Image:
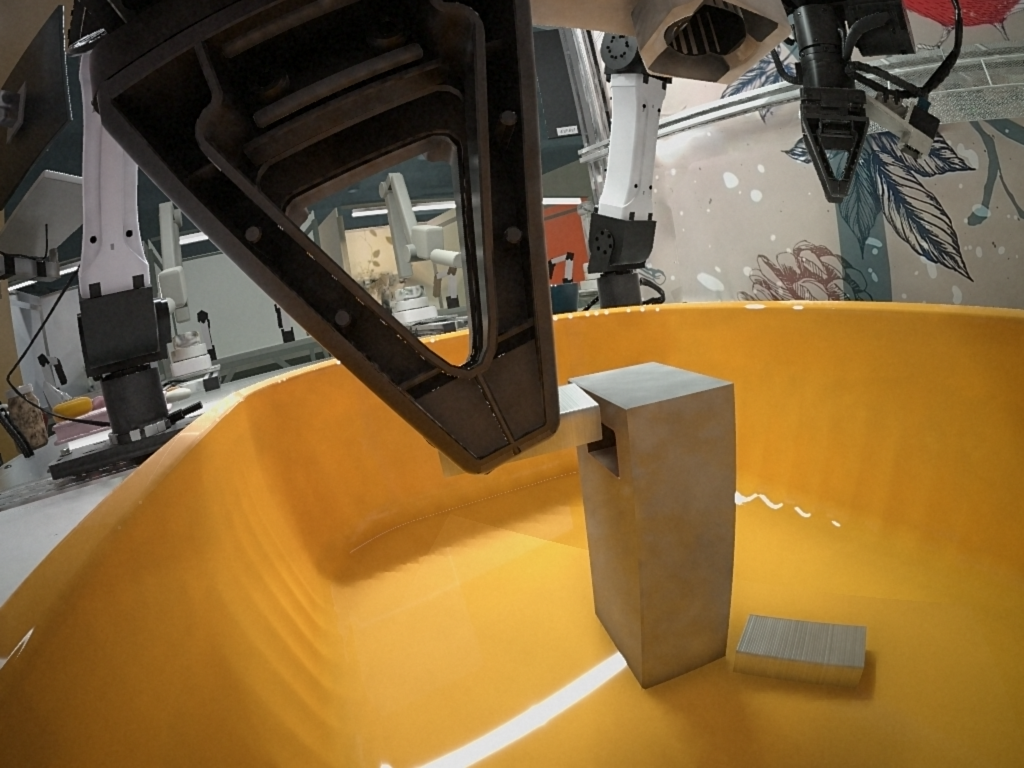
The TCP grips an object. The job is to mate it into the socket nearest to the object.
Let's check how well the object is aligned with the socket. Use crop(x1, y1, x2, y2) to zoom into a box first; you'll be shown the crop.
crop(530, 310, 750, 530)
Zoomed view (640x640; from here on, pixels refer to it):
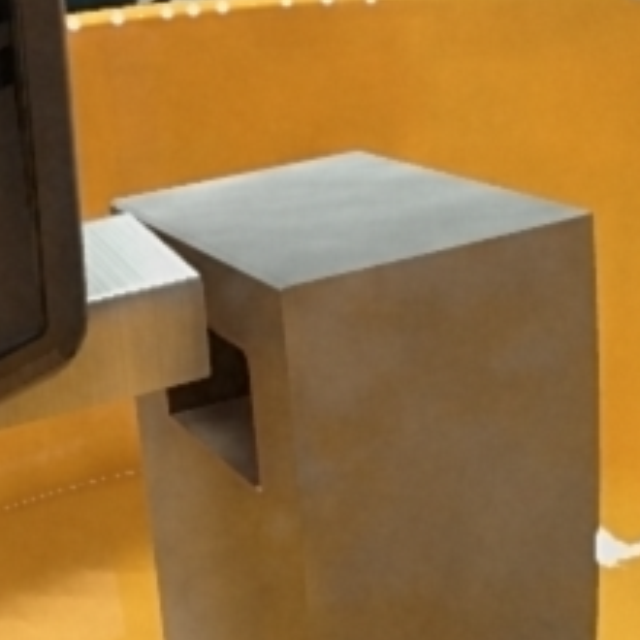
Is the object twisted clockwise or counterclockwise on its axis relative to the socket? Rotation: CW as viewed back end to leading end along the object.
clockwise
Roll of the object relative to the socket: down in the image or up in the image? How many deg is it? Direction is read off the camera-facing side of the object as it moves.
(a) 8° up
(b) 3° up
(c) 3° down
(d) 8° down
d
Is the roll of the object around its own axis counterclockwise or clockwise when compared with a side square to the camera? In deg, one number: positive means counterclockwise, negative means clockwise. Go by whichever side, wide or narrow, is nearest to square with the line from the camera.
-25
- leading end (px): [166, 288]
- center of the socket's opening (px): [204, 386]
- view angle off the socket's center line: 71°
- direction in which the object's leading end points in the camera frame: [0.96, -0.21, 0.16]
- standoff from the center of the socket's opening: 1.2 mm
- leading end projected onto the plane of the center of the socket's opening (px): [185, 284]
